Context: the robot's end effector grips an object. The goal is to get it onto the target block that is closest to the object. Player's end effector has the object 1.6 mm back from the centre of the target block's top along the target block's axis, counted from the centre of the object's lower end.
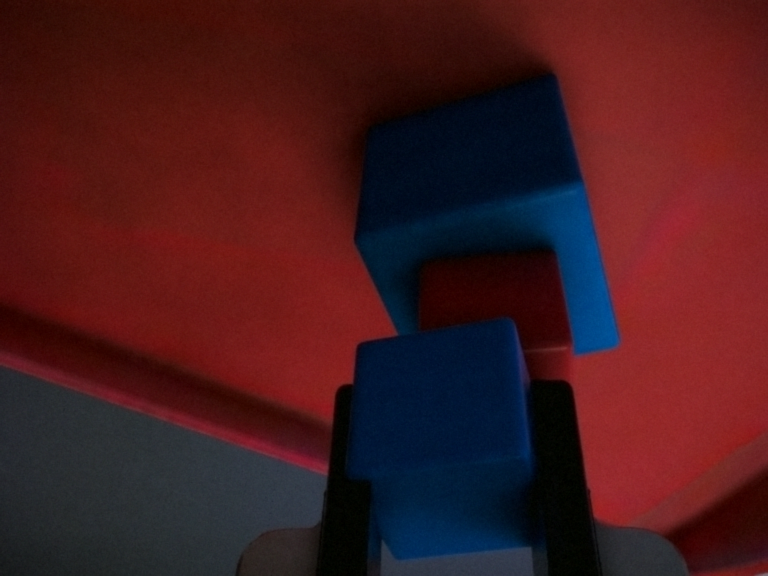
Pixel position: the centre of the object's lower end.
(450, 377)
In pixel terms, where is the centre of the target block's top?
(499, 400)
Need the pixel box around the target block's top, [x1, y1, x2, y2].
[417, 343, 574, 449]
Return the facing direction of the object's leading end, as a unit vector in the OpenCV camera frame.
[0.04, -0.69, 0.72]
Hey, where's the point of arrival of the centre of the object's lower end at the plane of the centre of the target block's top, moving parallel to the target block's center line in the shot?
(450, 370)
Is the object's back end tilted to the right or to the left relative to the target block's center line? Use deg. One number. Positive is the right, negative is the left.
0.0
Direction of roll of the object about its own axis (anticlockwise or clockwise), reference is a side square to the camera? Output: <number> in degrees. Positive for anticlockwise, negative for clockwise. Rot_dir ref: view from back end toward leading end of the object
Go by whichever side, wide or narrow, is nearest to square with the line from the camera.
+12.6
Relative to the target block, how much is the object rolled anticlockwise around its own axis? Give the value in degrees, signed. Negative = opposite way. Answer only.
+8.2
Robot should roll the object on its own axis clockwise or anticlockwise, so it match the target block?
clockwise
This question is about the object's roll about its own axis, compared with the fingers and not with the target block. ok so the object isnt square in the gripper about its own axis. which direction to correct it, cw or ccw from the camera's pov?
cw
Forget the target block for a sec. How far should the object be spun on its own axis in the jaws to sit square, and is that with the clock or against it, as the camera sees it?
12.8 degrees with the clock
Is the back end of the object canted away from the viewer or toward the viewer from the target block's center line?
away
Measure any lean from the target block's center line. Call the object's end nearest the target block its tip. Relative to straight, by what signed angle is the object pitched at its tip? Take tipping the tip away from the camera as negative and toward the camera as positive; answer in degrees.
+2.6°
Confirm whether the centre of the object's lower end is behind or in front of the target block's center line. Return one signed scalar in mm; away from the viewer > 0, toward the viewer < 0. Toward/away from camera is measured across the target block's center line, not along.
-9
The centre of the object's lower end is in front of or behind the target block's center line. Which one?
in front
